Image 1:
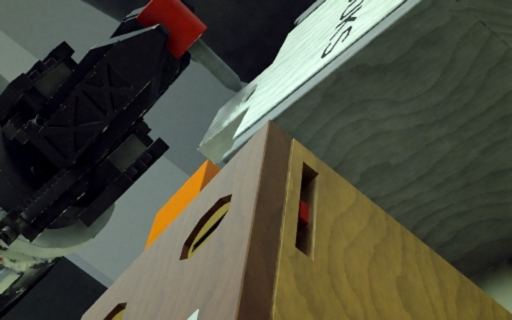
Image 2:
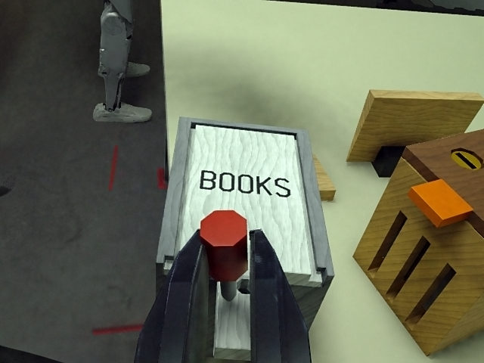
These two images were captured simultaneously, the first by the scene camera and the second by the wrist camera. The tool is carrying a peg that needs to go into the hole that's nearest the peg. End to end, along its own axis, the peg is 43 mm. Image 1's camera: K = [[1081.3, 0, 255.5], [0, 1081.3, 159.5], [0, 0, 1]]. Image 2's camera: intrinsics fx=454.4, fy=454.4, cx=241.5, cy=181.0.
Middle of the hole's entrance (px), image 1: [248, 94]
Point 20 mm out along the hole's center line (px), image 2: [253, 254]
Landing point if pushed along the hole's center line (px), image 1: [243, 92]
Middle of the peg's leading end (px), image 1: [240, 89]
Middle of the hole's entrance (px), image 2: [245, 285]
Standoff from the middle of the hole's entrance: 2 mm
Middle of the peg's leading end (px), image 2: [229, 298]

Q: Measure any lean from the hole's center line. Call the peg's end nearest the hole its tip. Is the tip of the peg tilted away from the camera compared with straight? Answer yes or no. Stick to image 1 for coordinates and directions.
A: no

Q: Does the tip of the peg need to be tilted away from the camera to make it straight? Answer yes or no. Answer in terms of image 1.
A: yes
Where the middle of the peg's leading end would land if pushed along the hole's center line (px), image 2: [228, 300]

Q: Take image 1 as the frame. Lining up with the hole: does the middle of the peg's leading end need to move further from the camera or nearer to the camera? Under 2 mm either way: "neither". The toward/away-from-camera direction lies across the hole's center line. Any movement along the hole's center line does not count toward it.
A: Nearer

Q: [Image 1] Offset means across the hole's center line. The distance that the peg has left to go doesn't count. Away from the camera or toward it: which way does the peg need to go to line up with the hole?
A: toward
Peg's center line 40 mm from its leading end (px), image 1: [157, 9]

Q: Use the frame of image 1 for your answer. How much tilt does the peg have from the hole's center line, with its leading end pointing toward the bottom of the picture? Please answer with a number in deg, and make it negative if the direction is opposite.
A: 5

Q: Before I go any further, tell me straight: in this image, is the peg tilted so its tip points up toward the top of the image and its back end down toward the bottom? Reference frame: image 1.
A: No
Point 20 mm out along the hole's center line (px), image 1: [203, 57]
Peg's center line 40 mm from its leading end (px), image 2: [224, 233]
